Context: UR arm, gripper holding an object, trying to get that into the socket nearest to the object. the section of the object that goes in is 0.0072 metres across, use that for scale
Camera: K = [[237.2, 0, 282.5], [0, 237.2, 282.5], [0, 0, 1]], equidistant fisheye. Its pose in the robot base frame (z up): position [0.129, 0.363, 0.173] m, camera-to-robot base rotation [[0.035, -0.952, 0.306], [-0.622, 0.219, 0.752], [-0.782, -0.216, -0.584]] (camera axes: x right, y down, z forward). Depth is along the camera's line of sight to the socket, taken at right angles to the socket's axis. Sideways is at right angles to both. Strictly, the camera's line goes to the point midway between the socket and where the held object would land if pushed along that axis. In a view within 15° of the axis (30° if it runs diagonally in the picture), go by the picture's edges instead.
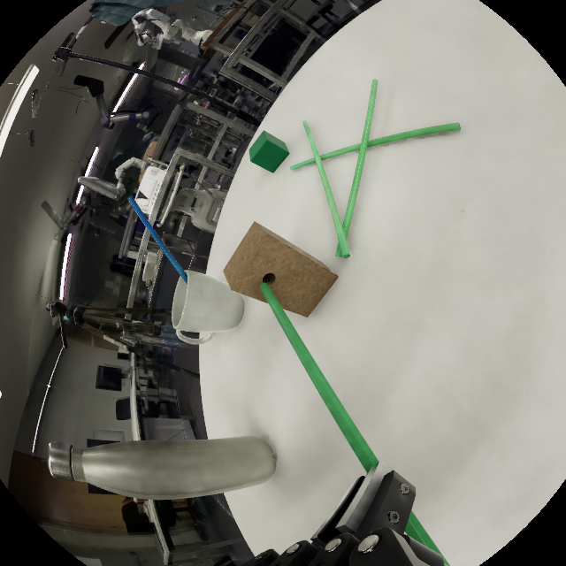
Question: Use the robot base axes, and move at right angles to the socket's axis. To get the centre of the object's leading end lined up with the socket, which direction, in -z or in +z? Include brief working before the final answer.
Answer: Move right ≈ 6.8 mm, along [0.59, -0.59, -0.55]
Move away from the camera ≈ -2.7 mm, along [-0.39, 0.39, -0.83]
z: 6.8 × -0.55 + -2.7 × -0.83 = -1.5 mm
=> -z

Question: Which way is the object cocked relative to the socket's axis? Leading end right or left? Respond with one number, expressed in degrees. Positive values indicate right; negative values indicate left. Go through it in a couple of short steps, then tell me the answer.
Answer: Leading end at [264, 286]
50 mm back along its center line: [287, 326]
If it were straight, that would be at [291, 326]
The difference has a component of 2.9 px left
At about 1.52 px/mm, that's 2.9 / 1.52 = 1.9 mm
Its tail end leans asin(1.9 / 50) = 2° that way, so its leading end points right
=> 2

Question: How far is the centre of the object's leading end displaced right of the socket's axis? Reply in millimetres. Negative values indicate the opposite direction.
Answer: -6.8

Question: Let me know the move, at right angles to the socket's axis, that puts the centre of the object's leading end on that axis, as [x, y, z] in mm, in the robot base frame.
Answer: [5.0, -5.0, -1.5]

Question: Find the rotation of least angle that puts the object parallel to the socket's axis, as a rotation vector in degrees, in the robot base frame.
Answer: [2, -2, 1]

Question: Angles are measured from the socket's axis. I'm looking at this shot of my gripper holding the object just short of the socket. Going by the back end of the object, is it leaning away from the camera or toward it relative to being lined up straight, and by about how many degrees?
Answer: Toward the camera, 2°

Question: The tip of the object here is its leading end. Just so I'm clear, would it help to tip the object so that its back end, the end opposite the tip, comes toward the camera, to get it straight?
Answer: No

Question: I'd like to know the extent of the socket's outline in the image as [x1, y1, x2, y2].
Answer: [262, 272, 275, 284]

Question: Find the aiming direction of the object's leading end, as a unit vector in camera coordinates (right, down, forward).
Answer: [-0.37, -0.52, 0.78]

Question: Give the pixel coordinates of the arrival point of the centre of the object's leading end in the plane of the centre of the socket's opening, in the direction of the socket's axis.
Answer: [263, 285]

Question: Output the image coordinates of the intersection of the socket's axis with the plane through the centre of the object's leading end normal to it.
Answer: [269, 279]
